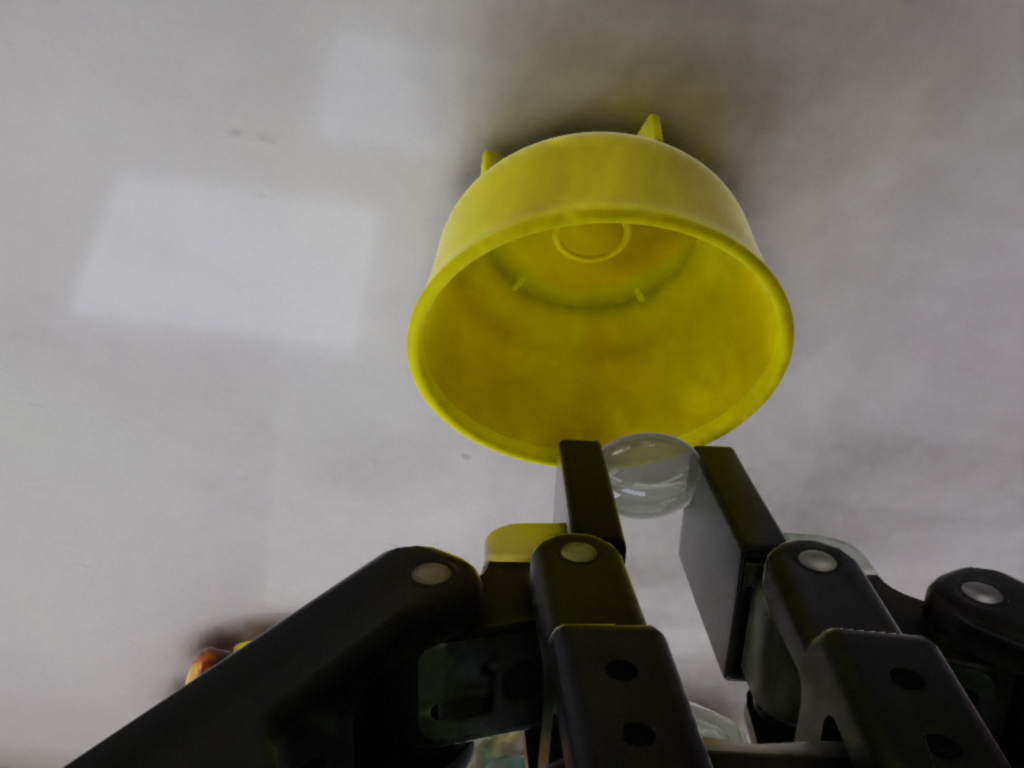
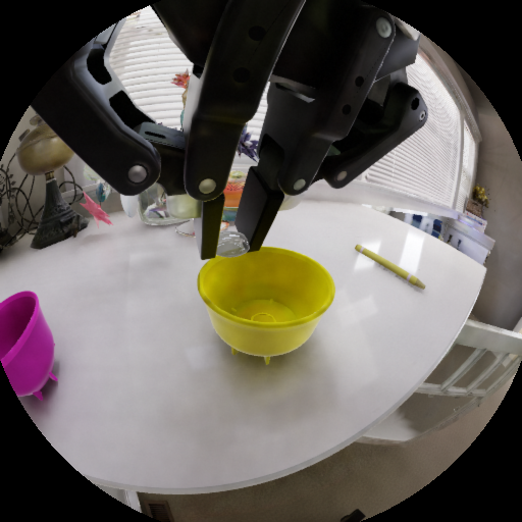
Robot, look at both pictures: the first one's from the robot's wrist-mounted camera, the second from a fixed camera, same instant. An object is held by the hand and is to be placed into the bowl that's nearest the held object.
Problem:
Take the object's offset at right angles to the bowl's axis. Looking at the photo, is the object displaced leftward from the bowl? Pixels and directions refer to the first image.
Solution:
No

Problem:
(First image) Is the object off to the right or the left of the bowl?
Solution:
It's off to the right.

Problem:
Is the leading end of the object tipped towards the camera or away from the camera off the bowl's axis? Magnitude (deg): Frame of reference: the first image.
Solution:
away, 4 degrees

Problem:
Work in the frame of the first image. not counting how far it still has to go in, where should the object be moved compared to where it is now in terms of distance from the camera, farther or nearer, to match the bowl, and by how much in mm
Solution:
nearer, 21.9 mm

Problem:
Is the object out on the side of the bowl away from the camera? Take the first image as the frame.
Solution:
Yes

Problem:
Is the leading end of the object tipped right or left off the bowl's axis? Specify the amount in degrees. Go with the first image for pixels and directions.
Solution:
0 degrees
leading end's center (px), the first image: x=644, y=462
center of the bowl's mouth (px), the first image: x=598, y=361
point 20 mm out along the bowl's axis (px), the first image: x=604, y=468
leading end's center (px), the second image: x=229, y=249
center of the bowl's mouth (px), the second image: x=267, y=273
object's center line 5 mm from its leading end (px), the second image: x=229, y=240
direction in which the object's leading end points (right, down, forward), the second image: [-0.09, 0.85, 0.52]
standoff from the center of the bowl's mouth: 4.1 mm
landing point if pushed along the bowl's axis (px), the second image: x=229, y=257
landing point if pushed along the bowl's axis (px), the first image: x=642, y=442

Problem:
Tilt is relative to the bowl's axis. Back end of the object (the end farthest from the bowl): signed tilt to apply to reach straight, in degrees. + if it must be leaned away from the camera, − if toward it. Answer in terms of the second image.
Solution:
3°

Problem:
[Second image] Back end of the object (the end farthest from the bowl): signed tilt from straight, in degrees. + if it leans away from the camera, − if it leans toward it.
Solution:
-3°

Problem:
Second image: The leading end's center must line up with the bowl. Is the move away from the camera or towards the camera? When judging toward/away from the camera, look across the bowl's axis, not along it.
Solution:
towards

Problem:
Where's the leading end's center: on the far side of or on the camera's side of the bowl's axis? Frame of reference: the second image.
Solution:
far side
